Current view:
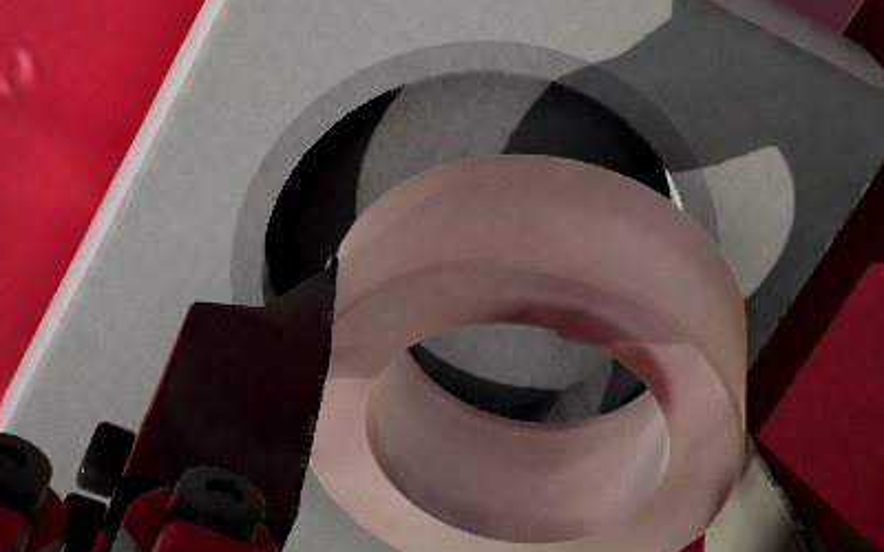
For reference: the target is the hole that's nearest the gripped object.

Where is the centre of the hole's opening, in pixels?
[477, 273]
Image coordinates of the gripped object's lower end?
[534, 320]
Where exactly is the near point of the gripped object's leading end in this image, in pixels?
[486, 152]
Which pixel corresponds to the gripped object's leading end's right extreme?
[745, 310]
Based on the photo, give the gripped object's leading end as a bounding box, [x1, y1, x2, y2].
[330, 150, 746, 469]
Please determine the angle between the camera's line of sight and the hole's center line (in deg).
26.2
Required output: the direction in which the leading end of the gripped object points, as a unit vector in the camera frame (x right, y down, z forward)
[0.13, -0.58, 0.81]
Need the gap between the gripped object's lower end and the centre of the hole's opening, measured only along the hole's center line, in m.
0.011
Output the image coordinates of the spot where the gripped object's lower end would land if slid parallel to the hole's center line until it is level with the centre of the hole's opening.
[522, 272]
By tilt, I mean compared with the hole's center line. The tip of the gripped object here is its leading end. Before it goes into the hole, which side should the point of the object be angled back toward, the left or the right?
It should be angled back toward the left.
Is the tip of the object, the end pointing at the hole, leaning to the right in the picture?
Yes
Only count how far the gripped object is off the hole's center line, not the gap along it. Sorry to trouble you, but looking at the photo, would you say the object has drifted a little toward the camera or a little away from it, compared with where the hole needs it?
away
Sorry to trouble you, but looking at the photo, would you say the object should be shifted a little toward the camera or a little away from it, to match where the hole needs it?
toward
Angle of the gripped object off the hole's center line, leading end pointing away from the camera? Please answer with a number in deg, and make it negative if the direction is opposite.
-11.7
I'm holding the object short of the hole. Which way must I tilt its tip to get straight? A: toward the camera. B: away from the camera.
B
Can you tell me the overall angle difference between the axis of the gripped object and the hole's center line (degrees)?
18.9
